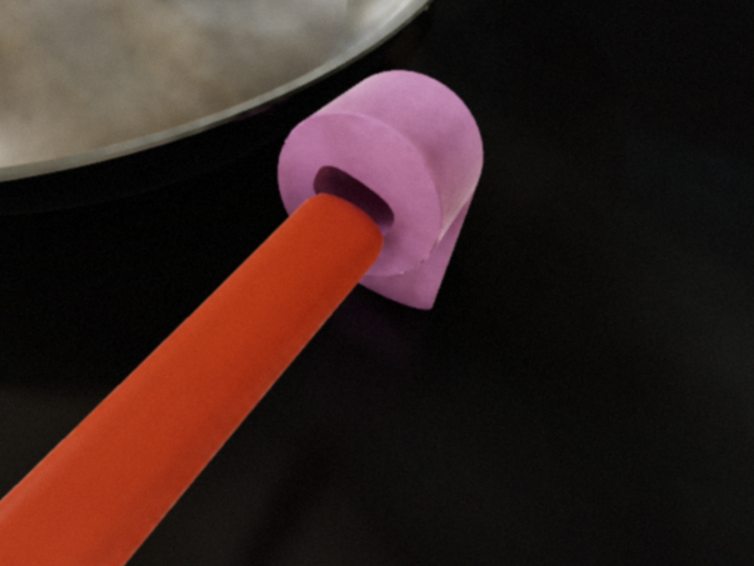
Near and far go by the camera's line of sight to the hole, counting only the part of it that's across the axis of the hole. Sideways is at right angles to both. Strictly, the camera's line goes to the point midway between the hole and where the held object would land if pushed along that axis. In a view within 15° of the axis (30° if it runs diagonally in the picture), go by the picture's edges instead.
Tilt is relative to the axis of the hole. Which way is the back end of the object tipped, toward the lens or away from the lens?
Away from the lens
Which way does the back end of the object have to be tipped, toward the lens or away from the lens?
Toward the lens
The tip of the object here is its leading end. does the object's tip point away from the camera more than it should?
no
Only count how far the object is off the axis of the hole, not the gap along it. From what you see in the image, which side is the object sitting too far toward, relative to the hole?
The right
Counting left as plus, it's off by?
-2 mm
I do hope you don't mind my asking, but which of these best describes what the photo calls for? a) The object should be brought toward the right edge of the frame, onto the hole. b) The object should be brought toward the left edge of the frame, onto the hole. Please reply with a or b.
b
